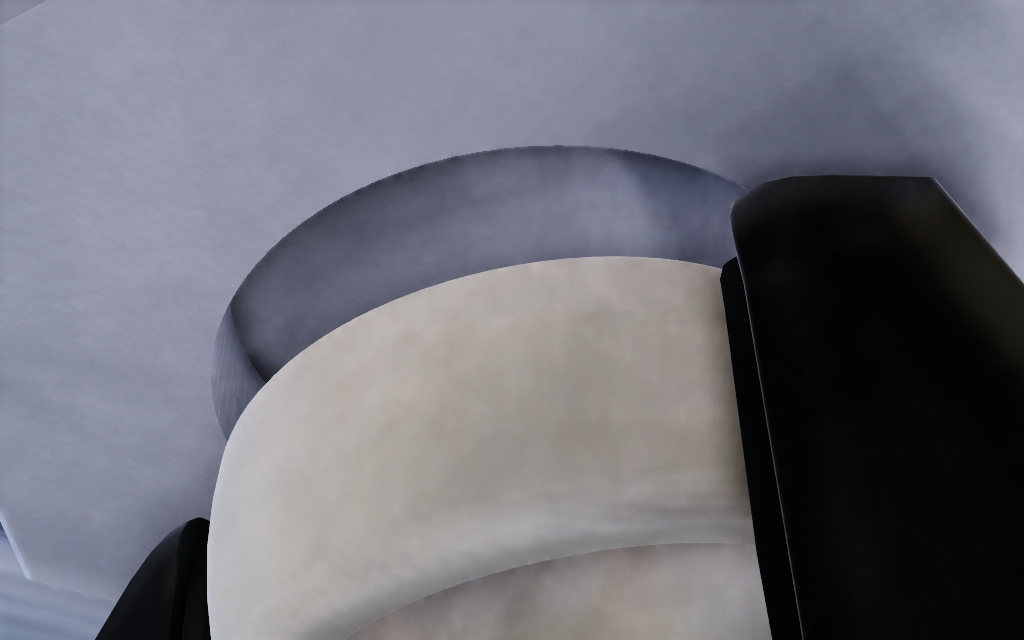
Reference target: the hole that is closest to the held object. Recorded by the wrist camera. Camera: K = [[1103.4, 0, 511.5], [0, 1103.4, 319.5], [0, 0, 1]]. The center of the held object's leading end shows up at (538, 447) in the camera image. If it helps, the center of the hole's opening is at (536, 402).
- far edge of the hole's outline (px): (551, 570)
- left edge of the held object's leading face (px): (232, 499)
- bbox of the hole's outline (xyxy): [211, 146, 856, 572]
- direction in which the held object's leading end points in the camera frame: [-0.15, -0.79, 0.59]
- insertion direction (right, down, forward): [-0.06, -0.72, 0.70]
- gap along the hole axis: 3.9 mm
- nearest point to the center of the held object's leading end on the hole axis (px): (540, 447)
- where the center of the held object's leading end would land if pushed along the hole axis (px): (534, 402)
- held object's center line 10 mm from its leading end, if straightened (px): (550, 578)
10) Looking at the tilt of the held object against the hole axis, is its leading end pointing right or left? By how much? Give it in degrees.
left, 5 degrees
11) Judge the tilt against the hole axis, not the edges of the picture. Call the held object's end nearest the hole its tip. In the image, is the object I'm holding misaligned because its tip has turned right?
No
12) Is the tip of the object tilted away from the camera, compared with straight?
No
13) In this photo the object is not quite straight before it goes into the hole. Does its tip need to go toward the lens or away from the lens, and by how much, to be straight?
Away from the lens, 8°
